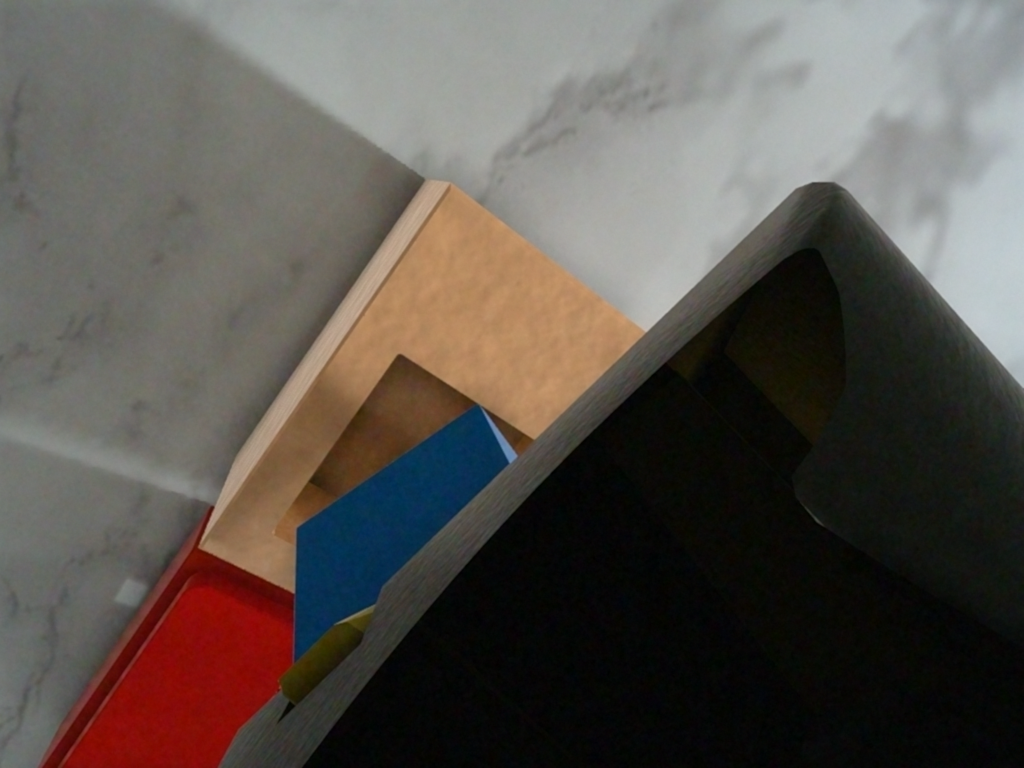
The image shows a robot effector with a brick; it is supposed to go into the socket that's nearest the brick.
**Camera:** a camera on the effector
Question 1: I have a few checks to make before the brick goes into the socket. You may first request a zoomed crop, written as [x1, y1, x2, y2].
[190, 228, 730, 768]
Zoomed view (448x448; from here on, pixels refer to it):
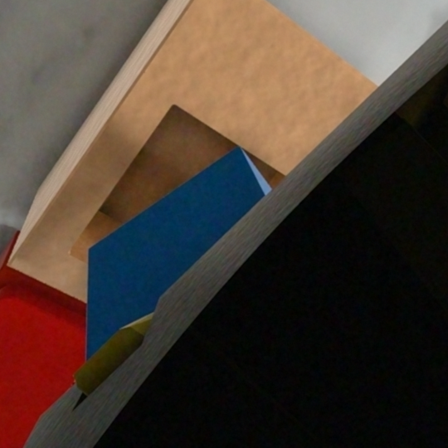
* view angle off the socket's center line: 27°
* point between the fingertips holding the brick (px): (251,352)
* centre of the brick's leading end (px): (213,254)
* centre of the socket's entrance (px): (197,224)
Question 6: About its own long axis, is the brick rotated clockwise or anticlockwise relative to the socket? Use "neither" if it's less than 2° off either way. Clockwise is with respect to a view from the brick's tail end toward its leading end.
clockwise
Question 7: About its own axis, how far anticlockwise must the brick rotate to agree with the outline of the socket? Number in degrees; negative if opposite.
20
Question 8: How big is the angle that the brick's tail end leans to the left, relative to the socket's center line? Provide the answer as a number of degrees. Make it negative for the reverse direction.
-2
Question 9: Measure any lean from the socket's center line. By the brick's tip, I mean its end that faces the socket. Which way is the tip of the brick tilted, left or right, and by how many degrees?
Left, 2 degrees
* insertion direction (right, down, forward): [-0.21, -0.29, 0.93]
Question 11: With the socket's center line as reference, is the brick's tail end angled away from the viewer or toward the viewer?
away
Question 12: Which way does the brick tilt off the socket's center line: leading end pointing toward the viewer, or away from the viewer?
toward
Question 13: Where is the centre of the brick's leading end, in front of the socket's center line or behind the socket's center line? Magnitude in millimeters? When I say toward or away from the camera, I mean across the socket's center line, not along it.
behind, 0.4 mm
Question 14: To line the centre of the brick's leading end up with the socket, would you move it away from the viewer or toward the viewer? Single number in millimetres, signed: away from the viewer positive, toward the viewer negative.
-0.4
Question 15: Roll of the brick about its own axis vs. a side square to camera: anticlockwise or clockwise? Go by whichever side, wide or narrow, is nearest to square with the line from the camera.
anticlockwise
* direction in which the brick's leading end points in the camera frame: [-0.26, -0.40, 0.88]
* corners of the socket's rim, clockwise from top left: (173,103), (319,197), (218,329), (67,253)
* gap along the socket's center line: 12.5 mm
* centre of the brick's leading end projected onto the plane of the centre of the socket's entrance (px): (205,224)
